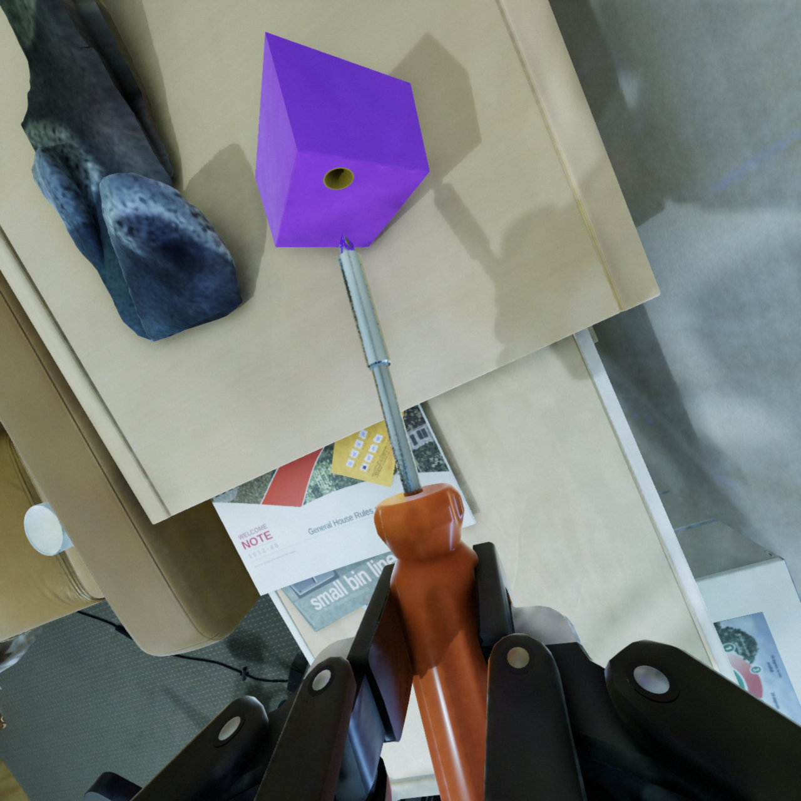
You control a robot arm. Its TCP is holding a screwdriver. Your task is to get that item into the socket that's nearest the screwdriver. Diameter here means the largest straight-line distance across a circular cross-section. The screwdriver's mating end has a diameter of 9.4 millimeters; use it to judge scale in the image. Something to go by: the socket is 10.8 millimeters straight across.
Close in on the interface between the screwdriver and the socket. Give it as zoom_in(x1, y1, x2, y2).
zoom_in(240, 160, 440, 360)
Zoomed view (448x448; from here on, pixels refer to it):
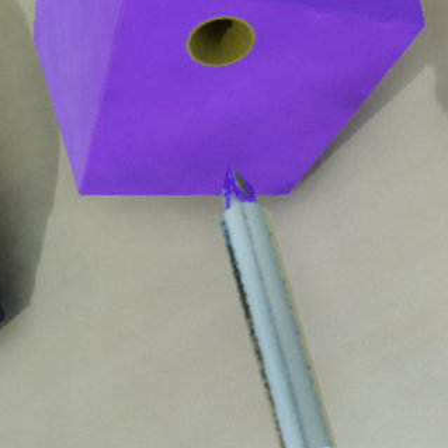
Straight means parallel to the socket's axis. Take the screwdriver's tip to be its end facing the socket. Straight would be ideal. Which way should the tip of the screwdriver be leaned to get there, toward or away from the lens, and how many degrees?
Toward the lens, 18°
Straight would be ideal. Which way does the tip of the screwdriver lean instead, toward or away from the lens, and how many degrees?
Away from the lens, 18°
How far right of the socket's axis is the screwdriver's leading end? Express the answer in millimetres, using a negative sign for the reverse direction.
-4.0
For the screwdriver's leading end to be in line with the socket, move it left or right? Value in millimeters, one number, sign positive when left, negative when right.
-4.0
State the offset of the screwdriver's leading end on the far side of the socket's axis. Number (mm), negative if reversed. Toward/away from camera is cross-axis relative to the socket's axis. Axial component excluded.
3.5
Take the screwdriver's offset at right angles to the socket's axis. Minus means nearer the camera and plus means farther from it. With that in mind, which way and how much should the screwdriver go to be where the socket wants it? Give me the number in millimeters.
-3.5 mm
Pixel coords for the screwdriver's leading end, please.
(230, 168)
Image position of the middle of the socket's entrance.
(221, 42)
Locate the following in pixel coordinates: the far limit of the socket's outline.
(225, 63)
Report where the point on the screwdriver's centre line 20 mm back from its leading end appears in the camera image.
(256, 263)
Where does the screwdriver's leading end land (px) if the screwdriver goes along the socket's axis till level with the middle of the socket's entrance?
(202, 61)
